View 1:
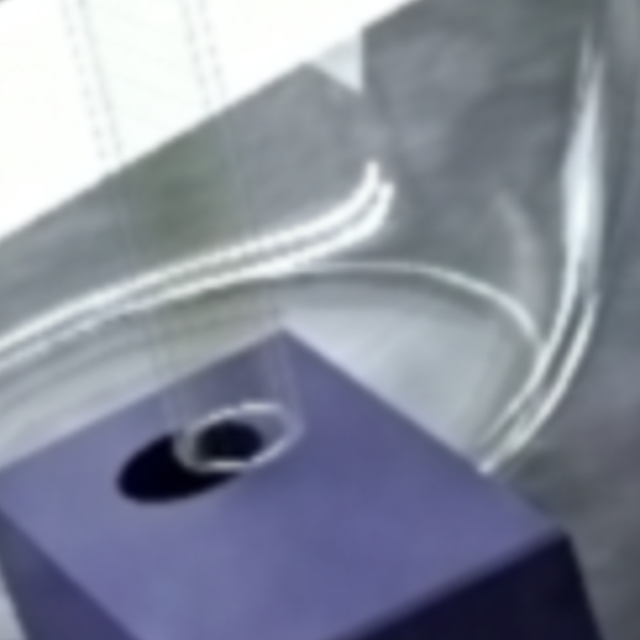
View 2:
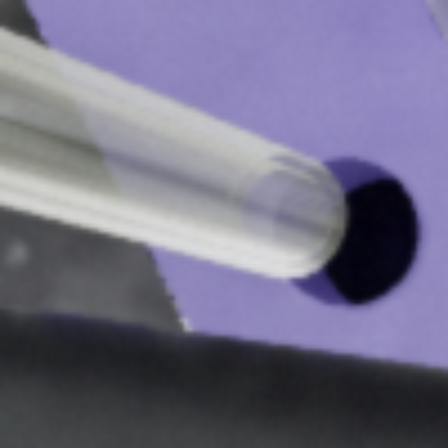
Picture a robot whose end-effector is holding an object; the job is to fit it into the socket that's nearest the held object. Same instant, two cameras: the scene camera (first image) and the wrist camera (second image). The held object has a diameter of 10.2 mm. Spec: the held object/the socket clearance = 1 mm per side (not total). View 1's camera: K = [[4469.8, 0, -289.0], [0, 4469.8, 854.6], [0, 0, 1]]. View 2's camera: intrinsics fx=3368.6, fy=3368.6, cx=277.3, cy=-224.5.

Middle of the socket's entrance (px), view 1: (189, 461)
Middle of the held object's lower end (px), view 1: (240, 440)
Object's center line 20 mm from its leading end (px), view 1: (185, 218)
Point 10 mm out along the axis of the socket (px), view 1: (151, 354)
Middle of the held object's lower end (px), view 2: (286, 215)
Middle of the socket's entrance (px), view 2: (346, 232)
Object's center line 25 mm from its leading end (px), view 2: (206, 188)
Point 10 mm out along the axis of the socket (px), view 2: (328, 225)
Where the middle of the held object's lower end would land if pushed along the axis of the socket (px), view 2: (289, 216)
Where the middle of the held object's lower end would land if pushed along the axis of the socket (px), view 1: (245, 455)

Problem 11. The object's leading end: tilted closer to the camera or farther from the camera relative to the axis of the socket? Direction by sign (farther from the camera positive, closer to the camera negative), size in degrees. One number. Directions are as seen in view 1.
3

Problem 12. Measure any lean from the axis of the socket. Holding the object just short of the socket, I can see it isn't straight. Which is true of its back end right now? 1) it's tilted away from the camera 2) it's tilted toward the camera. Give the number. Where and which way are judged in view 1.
2

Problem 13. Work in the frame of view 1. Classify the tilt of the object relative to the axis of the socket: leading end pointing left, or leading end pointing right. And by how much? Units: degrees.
4° left

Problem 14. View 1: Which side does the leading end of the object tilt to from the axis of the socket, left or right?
Left

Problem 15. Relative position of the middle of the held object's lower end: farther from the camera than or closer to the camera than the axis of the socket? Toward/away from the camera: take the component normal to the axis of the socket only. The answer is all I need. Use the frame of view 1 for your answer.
Closer

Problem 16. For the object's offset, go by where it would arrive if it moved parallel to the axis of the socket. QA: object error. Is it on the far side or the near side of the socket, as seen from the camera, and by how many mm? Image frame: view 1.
Near side, 2.2 mm
